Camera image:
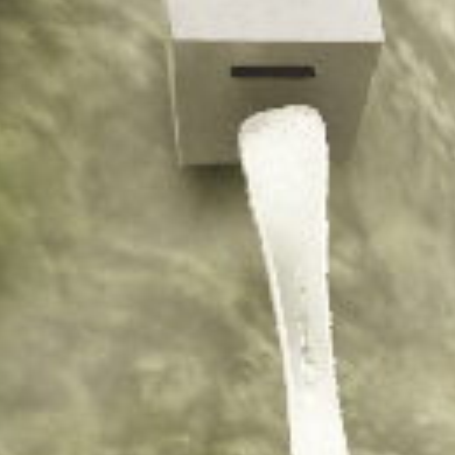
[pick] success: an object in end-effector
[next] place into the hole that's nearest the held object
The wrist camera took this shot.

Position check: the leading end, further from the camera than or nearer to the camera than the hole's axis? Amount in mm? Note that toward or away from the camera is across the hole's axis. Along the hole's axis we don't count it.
Nearer, 2.6 mm

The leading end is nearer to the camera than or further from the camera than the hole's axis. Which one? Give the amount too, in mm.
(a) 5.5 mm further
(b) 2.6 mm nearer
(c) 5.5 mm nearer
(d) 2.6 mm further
b

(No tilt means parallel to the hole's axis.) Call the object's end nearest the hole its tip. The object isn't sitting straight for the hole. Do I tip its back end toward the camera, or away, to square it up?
Away

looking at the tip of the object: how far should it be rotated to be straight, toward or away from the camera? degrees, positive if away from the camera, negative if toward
-20°

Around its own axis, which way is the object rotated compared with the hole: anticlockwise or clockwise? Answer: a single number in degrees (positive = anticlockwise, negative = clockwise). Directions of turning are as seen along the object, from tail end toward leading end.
14

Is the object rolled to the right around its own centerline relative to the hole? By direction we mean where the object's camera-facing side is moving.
No
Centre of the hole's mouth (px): (273, 72)
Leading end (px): (278, 111)
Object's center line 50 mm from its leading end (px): (295, 246)
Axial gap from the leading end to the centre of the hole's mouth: 13.5 mm
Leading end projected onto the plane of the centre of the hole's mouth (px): (271, 64)
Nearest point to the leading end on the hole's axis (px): (280, 119)
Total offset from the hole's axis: 2.6 mm
